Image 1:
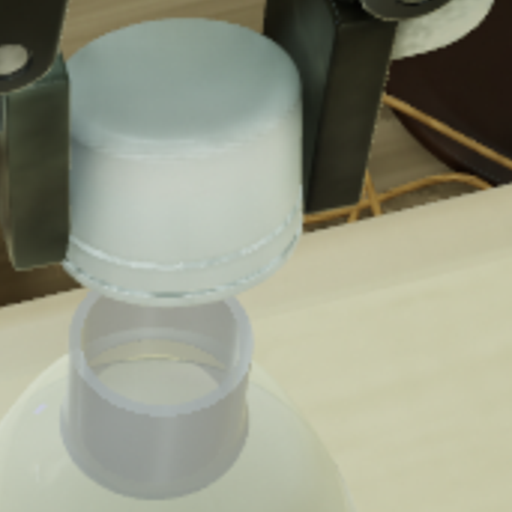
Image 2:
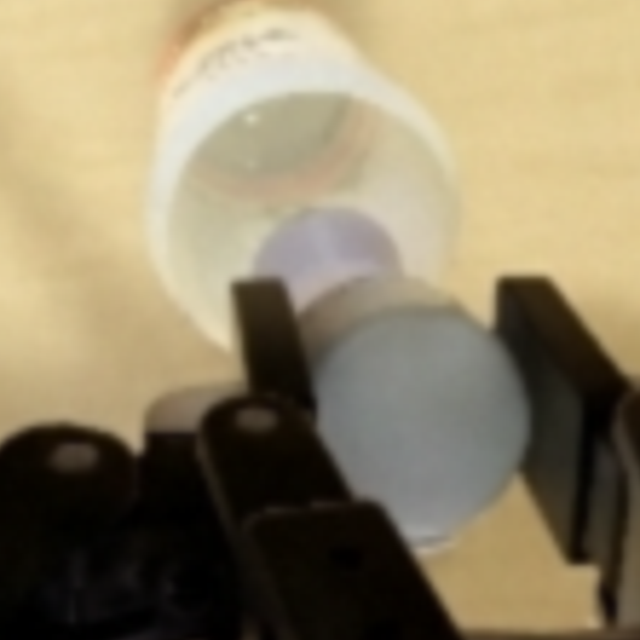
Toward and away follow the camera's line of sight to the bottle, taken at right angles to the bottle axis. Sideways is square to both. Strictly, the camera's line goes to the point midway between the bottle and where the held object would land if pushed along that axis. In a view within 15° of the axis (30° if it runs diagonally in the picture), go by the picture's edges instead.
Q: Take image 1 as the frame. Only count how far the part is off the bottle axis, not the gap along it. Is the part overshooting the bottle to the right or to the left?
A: right
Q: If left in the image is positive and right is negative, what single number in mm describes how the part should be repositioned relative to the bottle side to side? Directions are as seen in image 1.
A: +1.3 mm
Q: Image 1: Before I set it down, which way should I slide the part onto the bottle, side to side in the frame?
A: Left
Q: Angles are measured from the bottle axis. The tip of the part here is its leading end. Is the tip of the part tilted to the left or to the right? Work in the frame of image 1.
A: The tip is tilted to the right.
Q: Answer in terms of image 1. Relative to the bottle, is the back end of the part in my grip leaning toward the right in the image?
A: No
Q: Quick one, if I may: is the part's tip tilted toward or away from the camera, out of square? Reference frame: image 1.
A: Toward
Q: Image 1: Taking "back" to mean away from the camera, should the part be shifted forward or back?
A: forward
